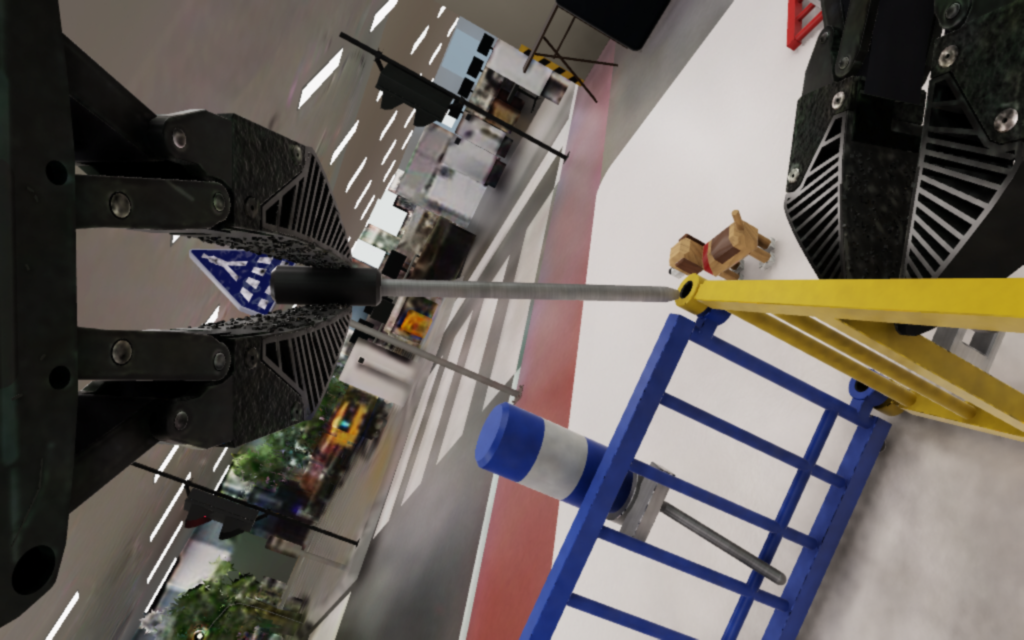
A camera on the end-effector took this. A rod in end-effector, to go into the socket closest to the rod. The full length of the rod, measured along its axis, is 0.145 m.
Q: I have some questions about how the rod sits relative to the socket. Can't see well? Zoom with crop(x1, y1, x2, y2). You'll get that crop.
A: crop(590, 210, 700, 320)
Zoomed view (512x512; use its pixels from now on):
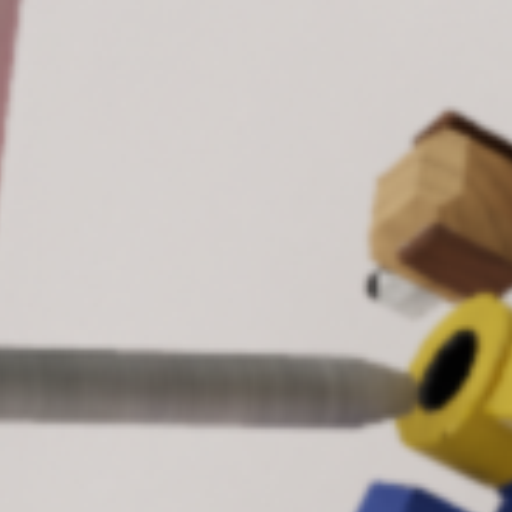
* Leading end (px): (409, 394)
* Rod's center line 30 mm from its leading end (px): (59, 385)
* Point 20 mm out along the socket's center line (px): (244, 262)
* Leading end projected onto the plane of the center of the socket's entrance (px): (431, 406)

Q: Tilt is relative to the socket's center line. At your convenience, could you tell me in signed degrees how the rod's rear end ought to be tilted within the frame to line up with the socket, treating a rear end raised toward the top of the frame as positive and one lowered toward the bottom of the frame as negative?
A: +24°
